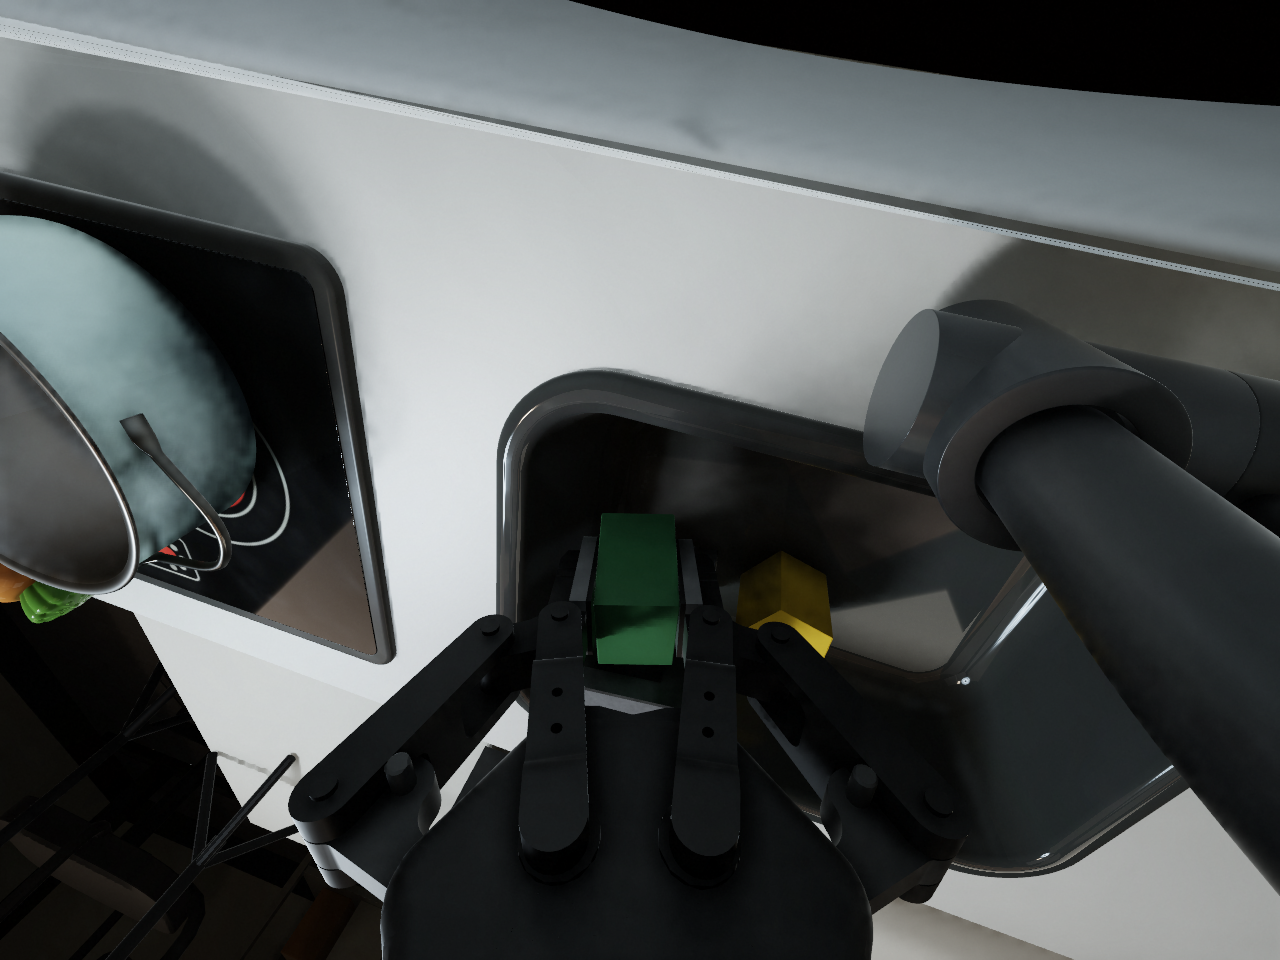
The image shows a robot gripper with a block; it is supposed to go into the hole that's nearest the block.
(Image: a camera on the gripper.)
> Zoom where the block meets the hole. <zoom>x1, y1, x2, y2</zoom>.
<zoom>490, 500, 740, 750</zoom>
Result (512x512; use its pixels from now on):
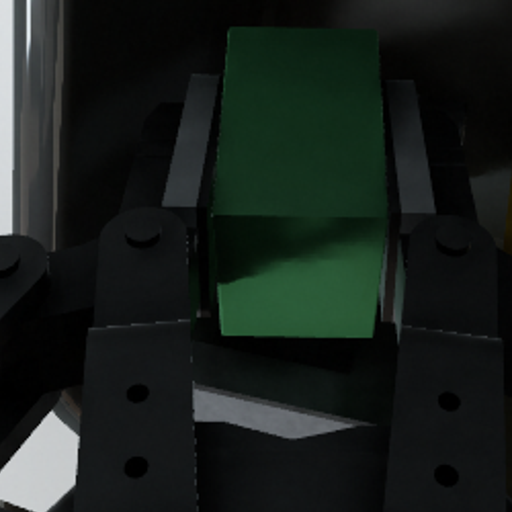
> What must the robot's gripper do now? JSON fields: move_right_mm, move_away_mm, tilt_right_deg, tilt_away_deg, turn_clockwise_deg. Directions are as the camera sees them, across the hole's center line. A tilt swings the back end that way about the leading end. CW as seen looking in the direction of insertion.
{"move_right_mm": -0.1, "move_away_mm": 1.9, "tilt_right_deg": 0, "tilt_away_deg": 12, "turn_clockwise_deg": 13}
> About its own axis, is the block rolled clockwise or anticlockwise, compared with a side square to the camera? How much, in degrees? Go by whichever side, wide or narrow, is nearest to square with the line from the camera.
0 degrees
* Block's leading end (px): [298, 239]
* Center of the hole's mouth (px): [297, 269]
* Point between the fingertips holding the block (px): [301, 141]
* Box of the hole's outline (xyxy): [191, 183, 388, 374]
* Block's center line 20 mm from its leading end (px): [300, 175]
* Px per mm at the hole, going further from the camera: 4.0
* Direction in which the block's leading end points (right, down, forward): [-0.02, 0.74, 0.67]
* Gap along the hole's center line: 10.0 mm
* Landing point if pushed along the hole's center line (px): [297, 276]
